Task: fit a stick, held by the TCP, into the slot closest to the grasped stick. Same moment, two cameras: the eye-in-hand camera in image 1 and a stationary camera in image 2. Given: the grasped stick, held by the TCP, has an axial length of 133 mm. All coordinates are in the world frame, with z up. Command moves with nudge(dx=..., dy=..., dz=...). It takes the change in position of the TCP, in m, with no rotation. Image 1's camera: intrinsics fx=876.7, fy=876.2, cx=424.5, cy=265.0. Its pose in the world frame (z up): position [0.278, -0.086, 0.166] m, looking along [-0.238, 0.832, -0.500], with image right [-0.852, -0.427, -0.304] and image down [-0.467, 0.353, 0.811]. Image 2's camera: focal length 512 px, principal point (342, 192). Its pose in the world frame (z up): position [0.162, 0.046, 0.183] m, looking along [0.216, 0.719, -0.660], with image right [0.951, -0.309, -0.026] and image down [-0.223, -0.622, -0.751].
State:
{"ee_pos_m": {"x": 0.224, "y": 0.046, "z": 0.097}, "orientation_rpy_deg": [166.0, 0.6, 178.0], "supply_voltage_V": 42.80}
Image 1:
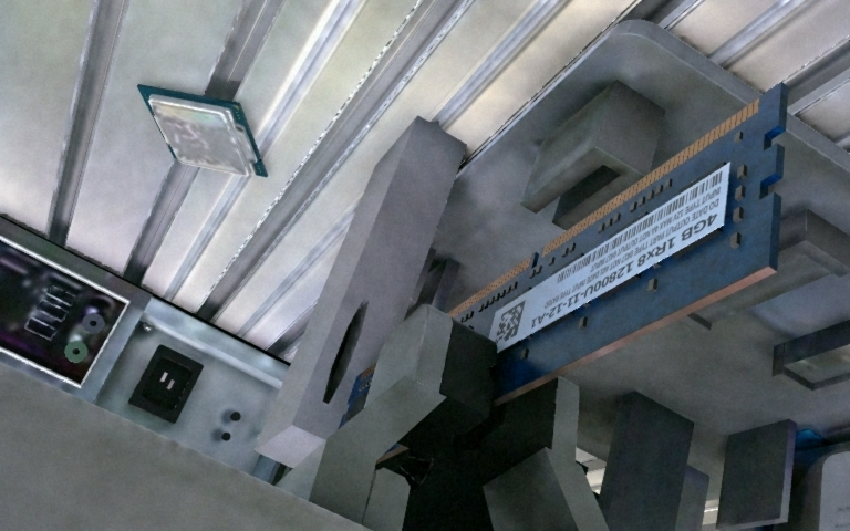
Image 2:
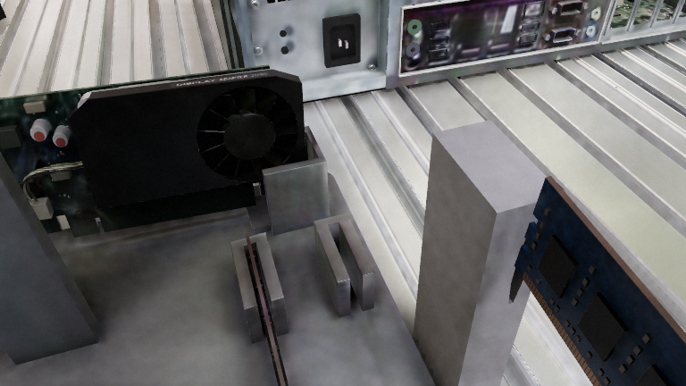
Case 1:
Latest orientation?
[166.0, 0.6, 178.0]
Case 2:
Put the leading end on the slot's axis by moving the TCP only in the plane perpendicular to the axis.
nudge(dx=0.005, dy=0.000, dz=-0.022)
